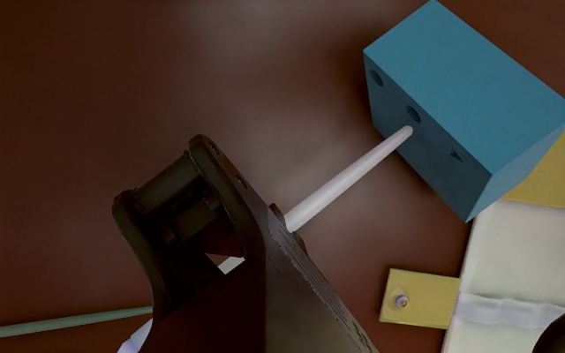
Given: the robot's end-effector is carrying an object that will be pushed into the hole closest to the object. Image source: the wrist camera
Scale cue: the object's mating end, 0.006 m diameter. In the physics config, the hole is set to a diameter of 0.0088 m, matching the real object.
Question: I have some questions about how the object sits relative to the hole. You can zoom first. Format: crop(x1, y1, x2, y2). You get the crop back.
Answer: crop(320, 80, 420, 180)
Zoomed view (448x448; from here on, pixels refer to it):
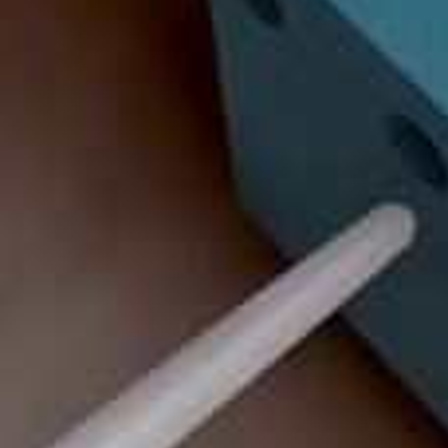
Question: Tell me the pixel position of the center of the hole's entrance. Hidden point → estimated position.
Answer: [418, 152]
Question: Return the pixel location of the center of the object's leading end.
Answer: [406, 215]
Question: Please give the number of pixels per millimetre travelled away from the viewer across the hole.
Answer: 3.9
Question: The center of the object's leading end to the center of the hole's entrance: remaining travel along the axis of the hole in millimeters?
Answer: 2.5 mm
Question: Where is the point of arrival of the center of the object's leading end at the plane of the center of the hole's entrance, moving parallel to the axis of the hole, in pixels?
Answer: [427, 199]
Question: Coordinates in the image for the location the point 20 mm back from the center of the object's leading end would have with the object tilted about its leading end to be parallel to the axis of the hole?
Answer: [231, 345]
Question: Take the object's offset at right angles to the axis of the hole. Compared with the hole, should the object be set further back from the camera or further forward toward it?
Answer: Further forward
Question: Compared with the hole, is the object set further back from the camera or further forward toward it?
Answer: Further back
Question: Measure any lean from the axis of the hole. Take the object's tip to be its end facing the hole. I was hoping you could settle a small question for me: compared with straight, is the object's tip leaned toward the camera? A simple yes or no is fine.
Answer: No
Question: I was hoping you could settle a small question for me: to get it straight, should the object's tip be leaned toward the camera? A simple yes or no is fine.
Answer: Yes
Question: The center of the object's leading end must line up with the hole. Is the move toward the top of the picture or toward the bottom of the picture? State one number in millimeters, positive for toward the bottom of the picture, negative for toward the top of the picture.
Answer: -3.9
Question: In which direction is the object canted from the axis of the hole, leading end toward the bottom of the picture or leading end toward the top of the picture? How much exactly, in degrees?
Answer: Up, 2°
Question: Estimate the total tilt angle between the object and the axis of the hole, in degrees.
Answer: 5°
